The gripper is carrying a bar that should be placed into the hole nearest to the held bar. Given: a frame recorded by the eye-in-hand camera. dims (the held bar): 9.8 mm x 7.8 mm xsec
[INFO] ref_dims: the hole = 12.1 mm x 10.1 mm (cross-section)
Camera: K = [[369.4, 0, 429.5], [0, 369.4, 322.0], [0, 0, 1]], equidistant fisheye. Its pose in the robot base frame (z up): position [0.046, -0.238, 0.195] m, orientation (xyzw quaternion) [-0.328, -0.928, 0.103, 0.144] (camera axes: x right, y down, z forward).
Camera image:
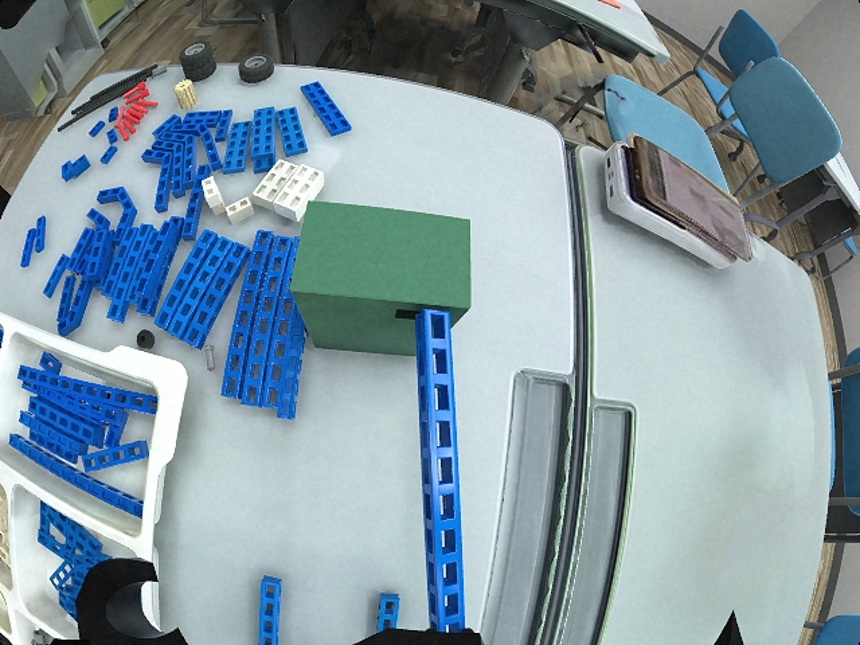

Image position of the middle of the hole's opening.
(412, 315)
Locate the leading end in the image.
(432, 313)
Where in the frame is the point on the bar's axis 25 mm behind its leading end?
(435, 386)
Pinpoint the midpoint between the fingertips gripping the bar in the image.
(449, 639)
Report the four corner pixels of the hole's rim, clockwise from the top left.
(396, 309), (431, 312), (426, 320), (393, 317)
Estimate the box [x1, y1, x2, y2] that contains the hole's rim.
[393, 309, 431, 320]
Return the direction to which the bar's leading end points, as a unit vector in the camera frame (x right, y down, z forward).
[-0.05, -0.95, 0.30]
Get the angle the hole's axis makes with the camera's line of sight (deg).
72
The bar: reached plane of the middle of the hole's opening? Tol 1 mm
Yes
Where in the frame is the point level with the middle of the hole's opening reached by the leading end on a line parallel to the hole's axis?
(432, 310)
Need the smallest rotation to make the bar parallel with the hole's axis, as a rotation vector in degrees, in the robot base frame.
[-1, 1, -4]
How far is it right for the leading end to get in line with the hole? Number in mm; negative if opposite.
-7.0
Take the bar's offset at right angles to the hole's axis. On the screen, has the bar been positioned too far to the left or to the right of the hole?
It has been positioned too far to the right.
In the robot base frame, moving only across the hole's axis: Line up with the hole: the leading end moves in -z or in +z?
-z
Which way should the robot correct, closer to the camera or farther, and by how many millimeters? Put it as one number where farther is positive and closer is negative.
+5.6 mm
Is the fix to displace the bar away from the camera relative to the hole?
Yes
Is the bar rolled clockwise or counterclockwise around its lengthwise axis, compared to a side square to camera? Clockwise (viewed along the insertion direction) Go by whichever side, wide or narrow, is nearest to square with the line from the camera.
Clockwise
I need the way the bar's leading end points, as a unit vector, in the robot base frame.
[-0.62, -0.79, -0.02]
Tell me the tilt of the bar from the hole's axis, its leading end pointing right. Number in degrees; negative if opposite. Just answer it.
-5
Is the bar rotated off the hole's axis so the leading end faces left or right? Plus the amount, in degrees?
5° left
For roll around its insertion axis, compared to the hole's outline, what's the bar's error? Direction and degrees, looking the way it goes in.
Clockwise 14°
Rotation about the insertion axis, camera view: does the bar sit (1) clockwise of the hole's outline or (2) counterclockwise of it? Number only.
1
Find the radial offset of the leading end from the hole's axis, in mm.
9.0
